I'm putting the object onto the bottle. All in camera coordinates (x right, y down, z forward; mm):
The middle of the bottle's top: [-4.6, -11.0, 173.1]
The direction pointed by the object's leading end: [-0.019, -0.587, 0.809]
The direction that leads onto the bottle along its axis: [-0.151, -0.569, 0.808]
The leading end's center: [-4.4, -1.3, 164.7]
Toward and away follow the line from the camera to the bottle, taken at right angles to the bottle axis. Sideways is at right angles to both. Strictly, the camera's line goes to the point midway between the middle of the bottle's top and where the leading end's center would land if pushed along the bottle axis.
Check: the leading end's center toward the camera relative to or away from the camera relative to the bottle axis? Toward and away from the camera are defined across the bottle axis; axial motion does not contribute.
away
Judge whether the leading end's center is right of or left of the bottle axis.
left
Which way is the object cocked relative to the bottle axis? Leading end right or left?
right
